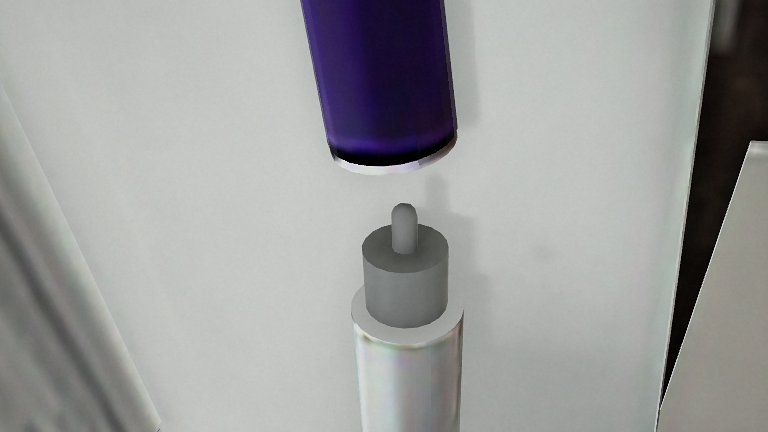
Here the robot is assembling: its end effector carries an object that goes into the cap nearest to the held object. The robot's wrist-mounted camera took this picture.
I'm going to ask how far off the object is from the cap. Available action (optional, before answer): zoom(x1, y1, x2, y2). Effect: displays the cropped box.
zoom(150, 10, 570, 430)
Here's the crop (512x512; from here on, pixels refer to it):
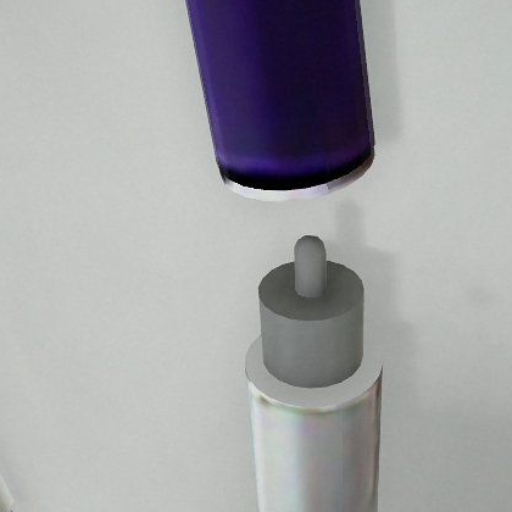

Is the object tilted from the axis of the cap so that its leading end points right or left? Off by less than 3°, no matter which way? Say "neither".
right

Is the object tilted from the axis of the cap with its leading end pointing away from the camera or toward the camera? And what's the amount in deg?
2° away

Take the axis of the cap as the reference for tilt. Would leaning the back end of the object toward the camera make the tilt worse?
Yes

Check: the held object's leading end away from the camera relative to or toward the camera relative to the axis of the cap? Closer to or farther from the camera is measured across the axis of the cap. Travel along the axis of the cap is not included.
toward

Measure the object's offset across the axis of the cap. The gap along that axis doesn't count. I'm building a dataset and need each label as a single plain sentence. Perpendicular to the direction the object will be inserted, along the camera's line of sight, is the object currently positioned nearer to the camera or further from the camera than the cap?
It is positioned nearer to the camera.

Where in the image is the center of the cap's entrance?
(296, 159)

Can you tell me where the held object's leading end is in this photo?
(309, 237)

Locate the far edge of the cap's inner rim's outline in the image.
(292, 129)

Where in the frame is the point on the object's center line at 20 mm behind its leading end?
(314, 411)

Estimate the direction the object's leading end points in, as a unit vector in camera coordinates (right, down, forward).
[-0.04, -0.84, -0.54]

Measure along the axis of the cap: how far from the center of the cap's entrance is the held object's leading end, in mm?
6.6 mm

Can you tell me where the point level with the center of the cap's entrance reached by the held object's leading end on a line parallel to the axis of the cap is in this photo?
(299, 170)

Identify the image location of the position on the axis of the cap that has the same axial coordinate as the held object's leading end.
(306, 225)

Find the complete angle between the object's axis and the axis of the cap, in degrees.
6
